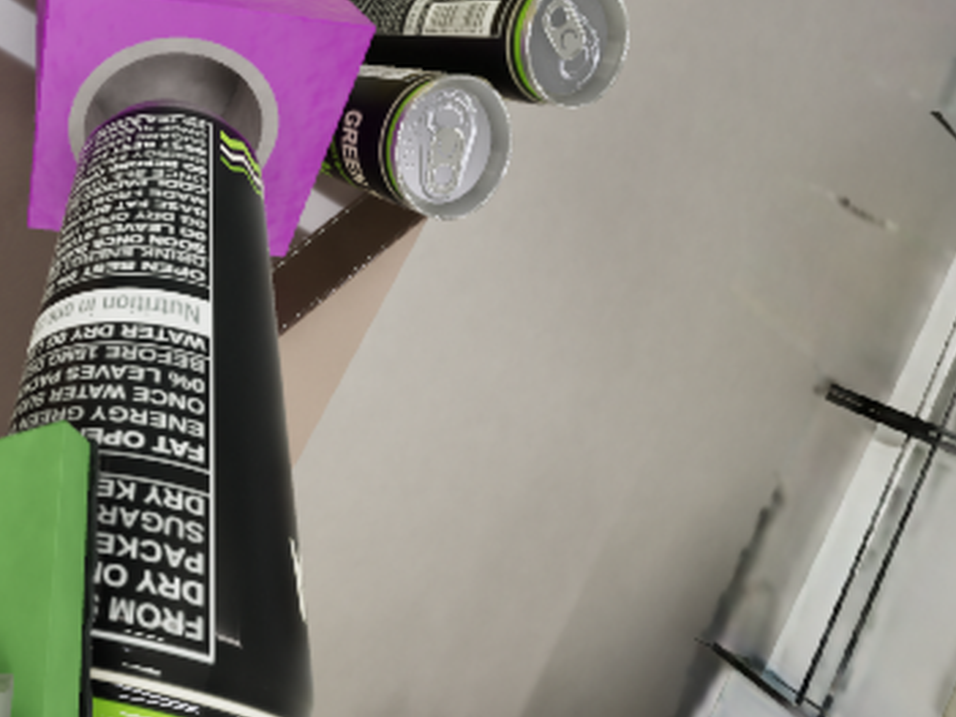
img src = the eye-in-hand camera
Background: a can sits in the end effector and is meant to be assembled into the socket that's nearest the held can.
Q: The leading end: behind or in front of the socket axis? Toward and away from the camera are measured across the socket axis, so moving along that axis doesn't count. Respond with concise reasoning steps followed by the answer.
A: Leading end at [169, 152], socket at [172, 132]
Gap along the axis ≈ 5.8 mm
Pushed straight in, it lands at [168, 141]
Its miss has a component of 8.1 px away from the viewer
Scale that way ≈ 2.64 px/mm
Offset = 8.1 / 2.64 = 3.1 mm
So: behind

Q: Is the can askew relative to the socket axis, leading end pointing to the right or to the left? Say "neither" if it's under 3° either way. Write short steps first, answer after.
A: Leading end at [169, 152]
50 mm back along its center line: [157, 305]
If it were straight, that would be at [187, 286]
The difference has a component of 33.4 px to the left
At about 4.39 px/mm, that's 33.4 / 4.39 = 7.6 mm
Its back end leans asin(7.6 / 50) = 9° that way, so its leading end points to the right
So: right

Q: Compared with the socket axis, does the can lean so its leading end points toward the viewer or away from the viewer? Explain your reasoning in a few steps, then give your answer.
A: If it were straight, the can would be seen about 37° from end-on
It's seen about 45° from end-on
Its back end leans 45 - 37 = 8° away from the viewer, so its leading end points toward the viewer
So: toward

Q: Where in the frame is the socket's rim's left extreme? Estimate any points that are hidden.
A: [85, 144]

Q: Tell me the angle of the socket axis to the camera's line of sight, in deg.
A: 35
